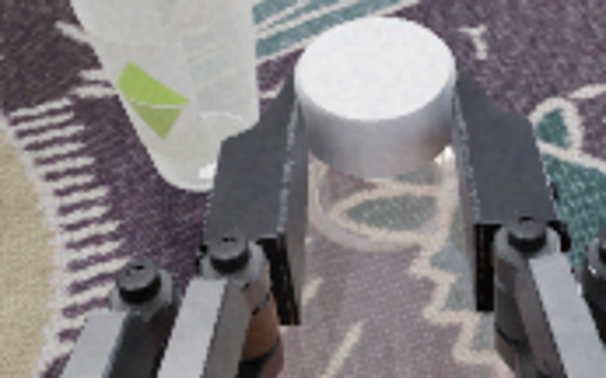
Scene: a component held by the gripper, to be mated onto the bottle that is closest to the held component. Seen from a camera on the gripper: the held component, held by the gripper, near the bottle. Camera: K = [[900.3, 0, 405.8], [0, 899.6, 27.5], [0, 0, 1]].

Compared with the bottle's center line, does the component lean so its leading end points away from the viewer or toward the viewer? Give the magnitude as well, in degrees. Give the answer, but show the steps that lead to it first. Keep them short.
Leading end at (379, 119)
10 mm back along its center line: (376, 85)
If it were straight, that would be at (376, 86)
The difference has a component of 1.6 px away from the viewer
At about 3.57 px/mm, that's 1.6 / 3.57 = 0.4 mm
Its top leans asin(0.4 / 10) = 2° that way, so its leading end points toward the viewer
Answer: 2° toward
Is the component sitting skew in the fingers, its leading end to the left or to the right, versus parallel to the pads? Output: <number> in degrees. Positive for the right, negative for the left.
-1
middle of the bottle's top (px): (381, 176)
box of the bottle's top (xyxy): [299, 115, 462, 245]
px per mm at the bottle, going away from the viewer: 3.5
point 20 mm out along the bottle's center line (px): (376, 117)
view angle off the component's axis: 44°
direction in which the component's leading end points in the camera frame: [0.04, 0.76, 0.65]
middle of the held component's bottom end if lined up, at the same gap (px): (377, 118)
